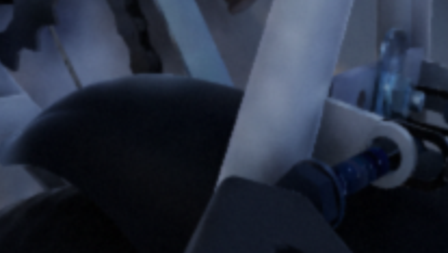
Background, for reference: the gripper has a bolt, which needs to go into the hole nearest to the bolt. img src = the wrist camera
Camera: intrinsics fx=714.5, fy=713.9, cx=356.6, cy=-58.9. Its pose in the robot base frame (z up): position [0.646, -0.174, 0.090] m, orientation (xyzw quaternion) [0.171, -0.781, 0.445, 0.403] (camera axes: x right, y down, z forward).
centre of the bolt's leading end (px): (376, 161)
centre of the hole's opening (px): (383, 156)
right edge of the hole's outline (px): (401, 157)
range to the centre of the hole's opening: 14.1 cm
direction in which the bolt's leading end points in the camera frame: [0.60, -0.07, 0.80]
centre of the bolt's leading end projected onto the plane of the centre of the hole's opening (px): (382, 157)
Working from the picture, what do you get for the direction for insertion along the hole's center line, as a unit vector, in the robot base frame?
[-0.69, -0.73, -0.02]
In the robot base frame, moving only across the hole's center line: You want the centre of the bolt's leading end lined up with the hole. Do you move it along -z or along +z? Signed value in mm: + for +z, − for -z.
0.2
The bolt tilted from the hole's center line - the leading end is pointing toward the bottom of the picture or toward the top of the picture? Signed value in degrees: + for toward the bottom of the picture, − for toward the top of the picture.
-5.9
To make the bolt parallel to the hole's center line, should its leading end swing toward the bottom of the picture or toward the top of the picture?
down
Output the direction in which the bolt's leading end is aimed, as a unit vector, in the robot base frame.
[-0.71, -0.64, 0.28]
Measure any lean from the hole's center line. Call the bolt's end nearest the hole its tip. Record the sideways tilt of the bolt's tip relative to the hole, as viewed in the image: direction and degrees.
Right, 17.1°
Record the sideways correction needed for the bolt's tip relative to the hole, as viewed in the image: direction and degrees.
Left, 17.1°
